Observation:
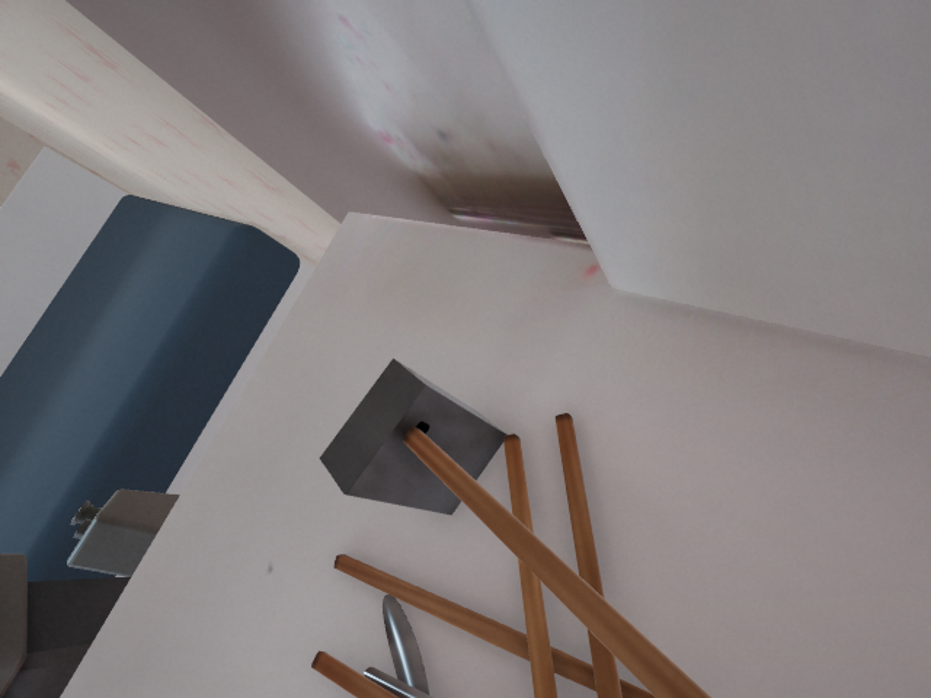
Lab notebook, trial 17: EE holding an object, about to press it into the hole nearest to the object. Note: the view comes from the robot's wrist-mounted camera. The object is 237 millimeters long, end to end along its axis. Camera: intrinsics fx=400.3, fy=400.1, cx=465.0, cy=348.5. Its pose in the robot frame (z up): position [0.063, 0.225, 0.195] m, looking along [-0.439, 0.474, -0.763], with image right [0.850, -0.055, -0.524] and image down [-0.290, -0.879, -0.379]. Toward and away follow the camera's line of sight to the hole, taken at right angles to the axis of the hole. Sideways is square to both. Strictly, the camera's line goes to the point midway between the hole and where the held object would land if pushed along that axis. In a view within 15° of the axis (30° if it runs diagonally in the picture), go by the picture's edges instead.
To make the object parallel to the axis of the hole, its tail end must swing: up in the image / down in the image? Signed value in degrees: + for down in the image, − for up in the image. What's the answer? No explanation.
1
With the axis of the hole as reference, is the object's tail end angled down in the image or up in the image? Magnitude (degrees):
1° up
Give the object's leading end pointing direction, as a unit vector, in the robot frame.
[-0.73, 0.68, -0.06]
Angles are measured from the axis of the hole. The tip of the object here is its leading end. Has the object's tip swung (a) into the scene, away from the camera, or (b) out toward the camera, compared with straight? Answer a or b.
a
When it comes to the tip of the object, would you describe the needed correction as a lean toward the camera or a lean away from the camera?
Toward
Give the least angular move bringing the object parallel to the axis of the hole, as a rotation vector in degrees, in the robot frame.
[2, 2, -2]
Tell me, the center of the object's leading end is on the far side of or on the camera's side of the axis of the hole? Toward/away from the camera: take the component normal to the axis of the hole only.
Camera's side
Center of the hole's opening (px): (420, 431)
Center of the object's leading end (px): (411, 435)
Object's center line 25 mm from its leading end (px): (448, 470)
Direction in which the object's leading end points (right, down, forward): [-0.63, -0.37, 0.69]
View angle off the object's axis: 48°
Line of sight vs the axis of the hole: 52°
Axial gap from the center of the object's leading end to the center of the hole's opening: 1 mm
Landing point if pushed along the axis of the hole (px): (409, 433)
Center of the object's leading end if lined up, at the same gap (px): (421, 432)
